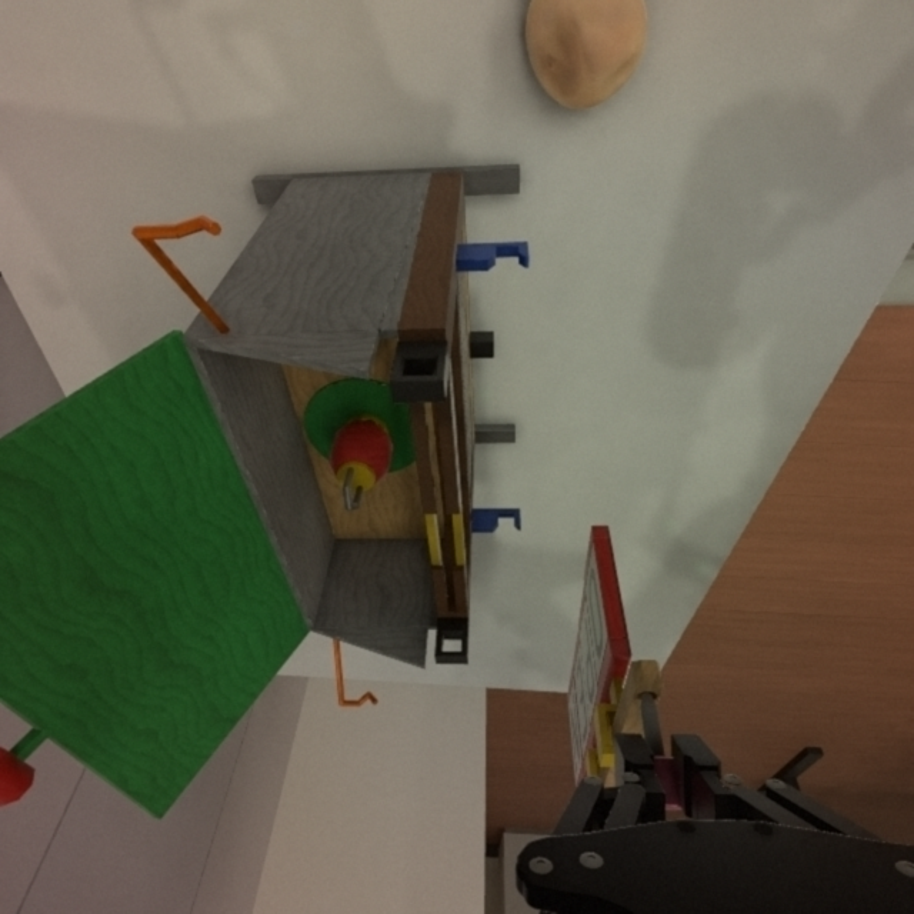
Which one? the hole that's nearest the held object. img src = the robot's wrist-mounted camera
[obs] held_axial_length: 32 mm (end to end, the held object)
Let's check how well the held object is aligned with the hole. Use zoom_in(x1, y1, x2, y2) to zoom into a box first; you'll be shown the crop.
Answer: zoom_in(570, 660, 720, 810)
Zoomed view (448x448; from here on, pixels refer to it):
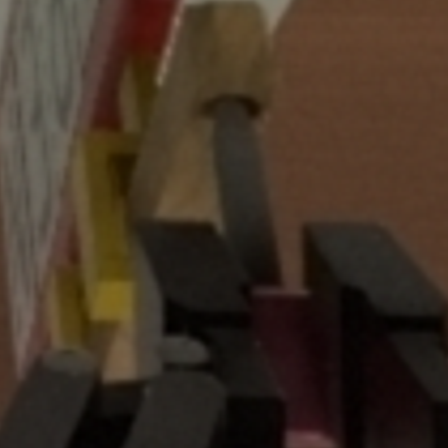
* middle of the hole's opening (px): x=230, y=108
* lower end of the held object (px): x=229, y=100
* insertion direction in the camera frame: [0.04, -0.69, 0.72]
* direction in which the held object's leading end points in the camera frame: [0.02, -0.83, 0.56]
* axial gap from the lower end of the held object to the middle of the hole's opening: 0.8 mm
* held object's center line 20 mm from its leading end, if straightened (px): x=267, y=297
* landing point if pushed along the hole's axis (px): x=227, y=93
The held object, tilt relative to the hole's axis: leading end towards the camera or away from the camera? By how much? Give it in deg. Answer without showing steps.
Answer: towards, 12°
